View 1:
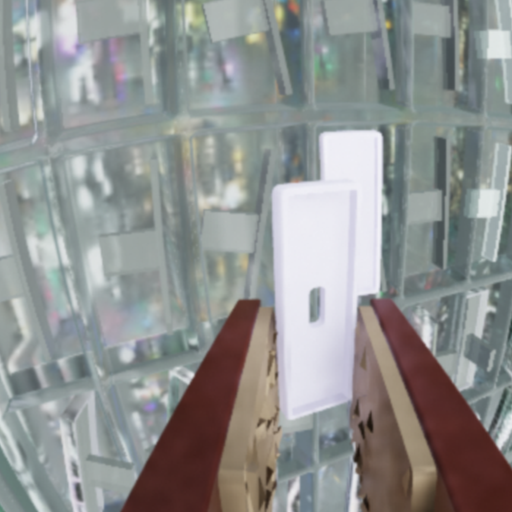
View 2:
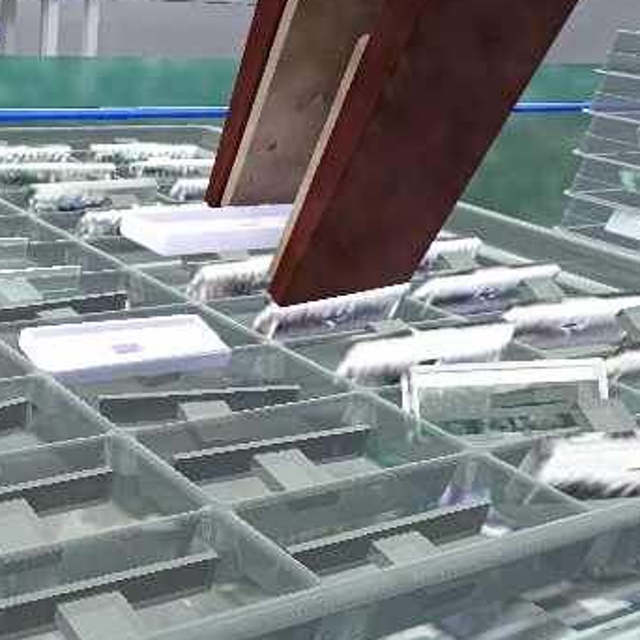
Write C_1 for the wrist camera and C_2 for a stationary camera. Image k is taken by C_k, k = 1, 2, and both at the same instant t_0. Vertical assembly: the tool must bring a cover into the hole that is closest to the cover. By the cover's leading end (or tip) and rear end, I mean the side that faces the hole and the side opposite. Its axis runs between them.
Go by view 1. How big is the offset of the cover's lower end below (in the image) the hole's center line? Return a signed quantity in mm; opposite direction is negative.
4
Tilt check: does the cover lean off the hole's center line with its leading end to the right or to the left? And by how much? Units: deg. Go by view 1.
0°
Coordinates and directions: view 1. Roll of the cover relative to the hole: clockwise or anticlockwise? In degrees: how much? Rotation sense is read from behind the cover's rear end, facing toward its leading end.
Clockwise, 1°
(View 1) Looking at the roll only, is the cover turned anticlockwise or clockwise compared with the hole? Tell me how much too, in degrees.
Clockwise, 1°
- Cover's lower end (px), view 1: [312, 303]
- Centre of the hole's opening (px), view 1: [257, 237]
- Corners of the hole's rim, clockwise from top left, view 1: [191, 132], [307, 122], [311, 322], [215, 347]
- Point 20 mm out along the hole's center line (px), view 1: [306, 272]
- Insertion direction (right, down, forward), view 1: [-0.45, -0.44, 0.78]
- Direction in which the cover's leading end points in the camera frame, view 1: [-0.45, -0.44, 0.78]
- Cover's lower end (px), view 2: [245, 238]
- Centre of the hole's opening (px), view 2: [205, 382]
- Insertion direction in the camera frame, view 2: [-0.07, 0.91, 0.41]
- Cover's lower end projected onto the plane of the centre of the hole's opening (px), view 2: [228, 380]
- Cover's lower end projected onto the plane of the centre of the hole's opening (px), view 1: [257, 258]
